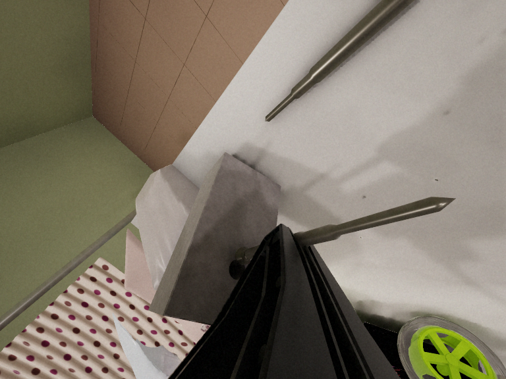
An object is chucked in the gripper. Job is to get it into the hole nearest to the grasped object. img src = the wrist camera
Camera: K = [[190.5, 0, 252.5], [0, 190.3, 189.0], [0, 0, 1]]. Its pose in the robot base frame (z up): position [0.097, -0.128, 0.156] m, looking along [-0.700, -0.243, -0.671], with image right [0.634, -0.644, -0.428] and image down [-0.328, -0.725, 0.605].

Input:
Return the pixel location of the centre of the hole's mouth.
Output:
(237, 269)
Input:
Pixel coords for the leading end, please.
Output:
(242, 255)
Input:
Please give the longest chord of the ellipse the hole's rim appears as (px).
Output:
21
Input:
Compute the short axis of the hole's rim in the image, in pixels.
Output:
16
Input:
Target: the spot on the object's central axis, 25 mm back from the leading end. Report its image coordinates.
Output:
(261, 250)
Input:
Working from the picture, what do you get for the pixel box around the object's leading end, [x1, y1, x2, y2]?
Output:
[234, 247, 250, 264]
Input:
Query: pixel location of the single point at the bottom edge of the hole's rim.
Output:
(239, 279)
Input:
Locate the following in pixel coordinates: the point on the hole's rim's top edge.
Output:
(235, 259)
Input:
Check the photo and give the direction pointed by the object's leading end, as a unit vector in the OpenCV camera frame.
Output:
[-0.42, 0.39, 0.82]
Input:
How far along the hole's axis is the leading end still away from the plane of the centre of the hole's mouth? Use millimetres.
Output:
5.5 mm
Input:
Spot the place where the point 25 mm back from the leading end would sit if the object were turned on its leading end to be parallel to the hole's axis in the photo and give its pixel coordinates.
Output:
(268, 248)
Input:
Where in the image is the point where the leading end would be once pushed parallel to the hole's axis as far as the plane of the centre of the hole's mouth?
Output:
(238, 257)
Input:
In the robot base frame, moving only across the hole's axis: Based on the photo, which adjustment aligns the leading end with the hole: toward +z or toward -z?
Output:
+z
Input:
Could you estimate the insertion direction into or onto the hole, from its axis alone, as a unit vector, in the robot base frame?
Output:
[-0.99, -0.10, 0.00]
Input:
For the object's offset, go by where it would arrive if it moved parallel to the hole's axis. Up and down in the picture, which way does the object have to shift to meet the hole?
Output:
Down
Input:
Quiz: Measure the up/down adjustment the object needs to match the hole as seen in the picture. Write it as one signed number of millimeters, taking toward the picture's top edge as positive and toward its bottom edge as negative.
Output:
-6.8 mm
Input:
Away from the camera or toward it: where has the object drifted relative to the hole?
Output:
Away from it
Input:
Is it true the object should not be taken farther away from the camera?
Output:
Yes
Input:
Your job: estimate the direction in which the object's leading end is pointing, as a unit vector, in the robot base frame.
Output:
[-0.97, -0.21, -0.14]
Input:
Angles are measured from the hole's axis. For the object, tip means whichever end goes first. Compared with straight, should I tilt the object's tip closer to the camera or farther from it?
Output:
Closer to the camera.
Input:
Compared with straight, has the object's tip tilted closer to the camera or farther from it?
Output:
Farther from the camera.
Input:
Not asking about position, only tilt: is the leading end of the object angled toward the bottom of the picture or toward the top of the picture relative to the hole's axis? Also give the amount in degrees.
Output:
1° up
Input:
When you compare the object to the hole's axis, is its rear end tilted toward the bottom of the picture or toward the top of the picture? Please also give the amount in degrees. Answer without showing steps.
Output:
1° down
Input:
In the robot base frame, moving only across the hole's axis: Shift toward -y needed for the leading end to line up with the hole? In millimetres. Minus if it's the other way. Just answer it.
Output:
+3.6
